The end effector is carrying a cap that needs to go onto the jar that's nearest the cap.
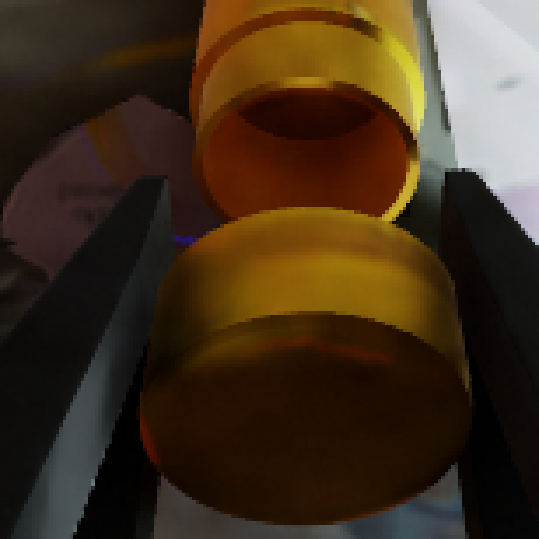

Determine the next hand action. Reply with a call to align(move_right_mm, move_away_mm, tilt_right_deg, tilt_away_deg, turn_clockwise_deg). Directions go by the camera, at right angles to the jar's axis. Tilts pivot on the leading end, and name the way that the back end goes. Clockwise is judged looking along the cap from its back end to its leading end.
align(-0.3, -2.4, -1, 0, 0)

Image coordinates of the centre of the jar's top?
(306, 167)

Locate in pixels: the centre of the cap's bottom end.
(306, 318)

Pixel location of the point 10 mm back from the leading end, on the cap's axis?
(307, 418)

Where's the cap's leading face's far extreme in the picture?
(305, 416)

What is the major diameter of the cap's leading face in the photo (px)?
303

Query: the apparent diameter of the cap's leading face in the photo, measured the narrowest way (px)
209

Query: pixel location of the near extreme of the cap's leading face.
(308, 206)

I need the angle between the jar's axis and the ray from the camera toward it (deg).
43

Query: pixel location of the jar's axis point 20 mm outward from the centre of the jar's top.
(303, 325)

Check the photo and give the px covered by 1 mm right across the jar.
9.3

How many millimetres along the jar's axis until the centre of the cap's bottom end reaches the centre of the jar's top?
17 mm

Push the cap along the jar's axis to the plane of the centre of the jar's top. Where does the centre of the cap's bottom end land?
(308, 184)

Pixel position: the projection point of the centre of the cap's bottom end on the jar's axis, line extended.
(304, 301)
